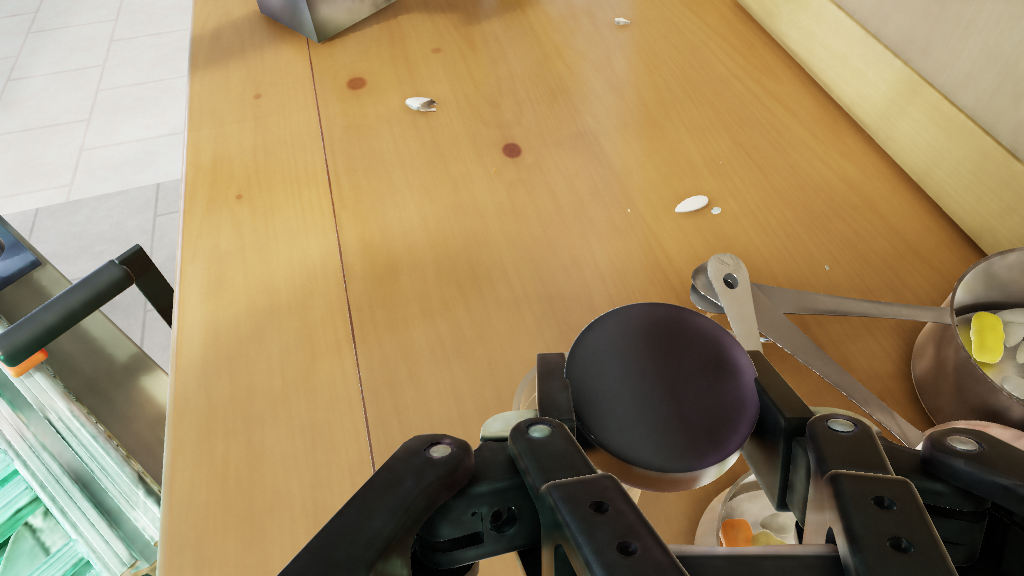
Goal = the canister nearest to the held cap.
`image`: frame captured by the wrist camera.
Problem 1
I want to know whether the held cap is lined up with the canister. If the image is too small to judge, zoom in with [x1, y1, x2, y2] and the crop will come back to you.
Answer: [430, 36, 970, 576]
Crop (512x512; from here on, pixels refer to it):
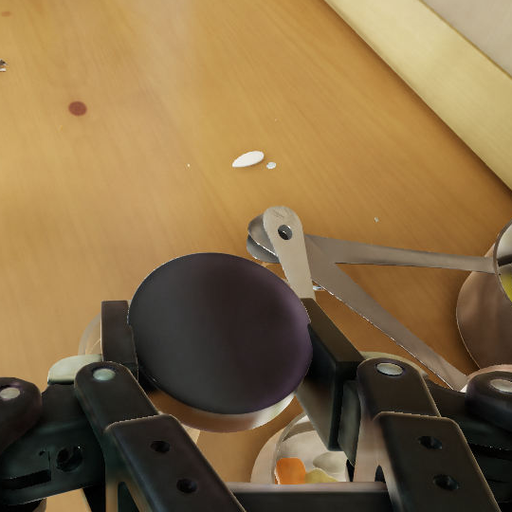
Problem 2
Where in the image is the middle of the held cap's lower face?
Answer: [212, 348]
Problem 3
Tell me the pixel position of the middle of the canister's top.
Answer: [144, 355]
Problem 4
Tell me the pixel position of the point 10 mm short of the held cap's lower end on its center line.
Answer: [218, 328]
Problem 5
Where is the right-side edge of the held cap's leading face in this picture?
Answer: [302, 367]
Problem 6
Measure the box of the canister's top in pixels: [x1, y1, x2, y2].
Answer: [79, 299, 212, 418]
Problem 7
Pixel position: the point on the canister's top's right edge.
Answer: [213, 369]
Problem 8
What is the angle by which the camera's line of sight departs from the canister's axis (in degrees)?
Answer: 28°
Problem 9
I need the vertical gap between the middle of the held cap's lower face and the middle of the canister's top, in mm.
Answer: 18 mm
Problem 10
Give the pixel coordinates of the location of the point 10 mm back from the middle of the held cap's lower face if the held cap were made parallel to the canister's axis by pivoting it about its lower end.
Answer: [217, 328]
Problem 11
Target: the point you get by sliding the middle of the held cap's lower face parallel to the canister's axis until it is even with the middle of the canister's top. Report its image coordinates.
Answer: [203, 380]
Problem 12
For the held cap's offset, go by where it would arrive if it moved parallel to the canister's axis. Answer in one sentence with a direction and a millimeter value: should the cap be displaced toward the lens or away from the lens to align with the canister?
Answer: It should be displaced 4 mm away from the lens.
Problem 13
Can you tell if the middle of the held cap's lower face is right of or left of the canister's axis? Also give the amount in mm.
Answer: right, 17 mm
